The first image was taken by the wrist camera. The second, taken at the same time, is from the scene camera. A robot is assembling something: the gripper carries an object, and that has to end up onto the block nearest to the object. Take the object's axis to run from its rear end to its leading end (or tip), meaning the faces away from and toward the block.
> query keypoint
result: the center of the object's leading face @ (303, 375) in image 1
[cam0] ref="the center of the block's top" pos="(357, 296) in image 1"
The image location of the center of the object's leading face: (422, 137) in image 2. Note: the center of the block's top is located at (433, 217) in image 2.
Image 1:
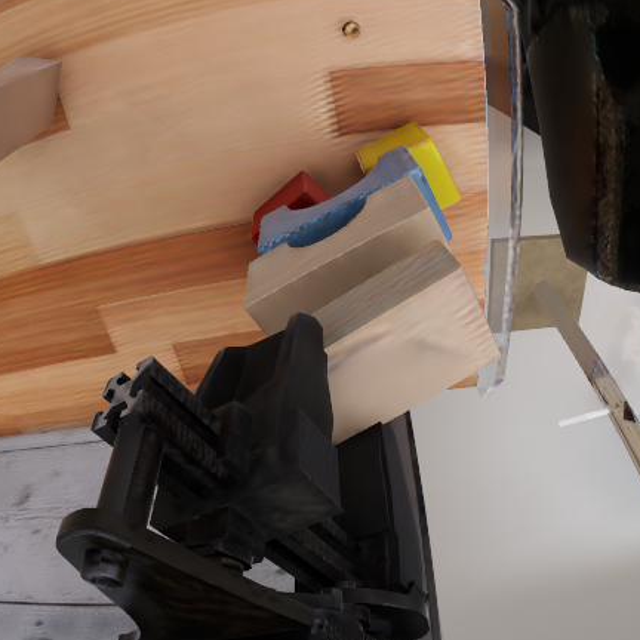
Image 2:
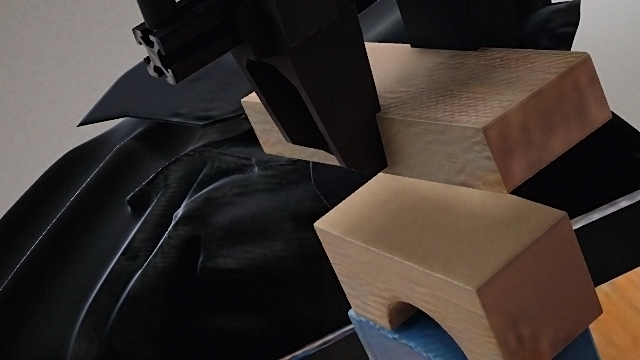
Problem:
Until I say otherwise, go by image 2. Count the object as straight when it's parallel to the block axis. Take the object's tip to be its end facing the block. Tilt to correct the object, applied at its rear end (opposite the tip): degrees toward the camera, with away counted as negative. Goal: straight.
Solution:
8.2°
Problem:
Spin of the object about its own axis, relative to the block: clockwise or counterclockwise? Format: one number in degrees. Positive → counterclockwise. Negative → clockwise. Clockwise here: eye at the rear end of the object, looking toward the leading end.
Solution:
0.0
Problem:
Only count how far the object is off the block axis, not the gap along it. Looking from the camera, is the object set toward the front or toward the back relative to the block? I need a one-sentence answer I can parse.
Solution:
It is set toward the front.
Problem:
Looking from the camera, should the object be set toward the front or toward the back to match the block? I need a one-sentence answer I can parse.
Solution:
It should be set toward the back.
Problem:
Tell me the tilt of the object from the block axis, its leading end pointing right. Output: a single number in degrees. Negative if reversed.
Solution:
0.4
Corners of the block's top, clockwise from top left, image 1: (241, 308), (430, 205), (471, 288), (296, 374)
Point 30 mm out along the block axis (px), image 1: (370, 360)
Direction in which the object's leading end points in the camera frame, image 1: [-0.13, -0.67, 0.73]
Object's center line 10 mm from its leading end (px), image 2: (405, 96)
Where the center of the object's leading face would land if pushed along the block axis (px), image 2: (466, 245)
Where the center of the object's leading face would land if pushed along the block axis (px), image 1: (301, 311)
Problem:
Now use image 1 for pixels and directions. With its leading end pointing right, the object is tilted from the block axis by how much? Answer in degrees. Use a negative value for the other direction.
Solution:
-8.2
